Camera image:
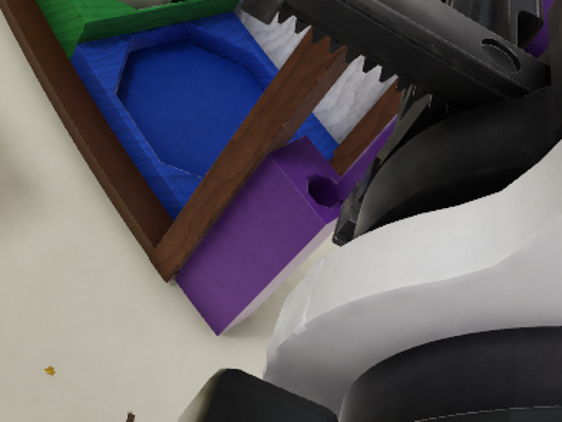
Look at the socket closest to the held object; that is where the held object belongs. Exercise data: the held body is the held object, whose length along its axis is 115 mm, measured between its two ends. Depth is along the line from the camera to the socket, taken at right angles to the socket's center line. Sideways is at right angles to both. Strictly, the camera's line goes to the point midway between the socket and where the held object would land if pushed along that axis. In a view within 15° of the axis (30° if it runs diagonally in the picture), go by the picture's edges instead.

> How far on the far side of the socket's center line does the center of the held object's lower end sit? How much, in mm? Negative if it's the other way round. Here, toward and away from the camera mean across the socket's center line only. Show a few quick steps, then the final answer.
Lower end at (346, 193), socket at (325, 189)
Gap along the axis ≈ 2.8 mm
Pushed straight in, it lands at (342, 197)
Its miss has a component of 5.8 px away from the camera
Scale that way ≈ 2.05 px/mm
Offset = 5.8 / 2.05 = 2.8 mm
Answer: 2.8

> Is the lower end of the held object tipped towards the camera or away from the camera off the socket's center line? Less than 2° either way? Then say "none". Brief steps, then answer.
Lower end at (346, 193)
10 mm back along its center line: (358, 179)
If it were straight, that would be at (362, 176)
The difference has a component of 4.5 px towards the camera
At about 2.03 px/mm, that's 4.5 / 2.03 = 2.2 mm
Its back end leans asin(2.2 / 10) = 13° that way, so its lower end points away from the camera
Answer: Away
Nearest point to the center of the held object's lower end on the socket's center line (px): (329, 185)
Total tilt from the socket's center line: 13°
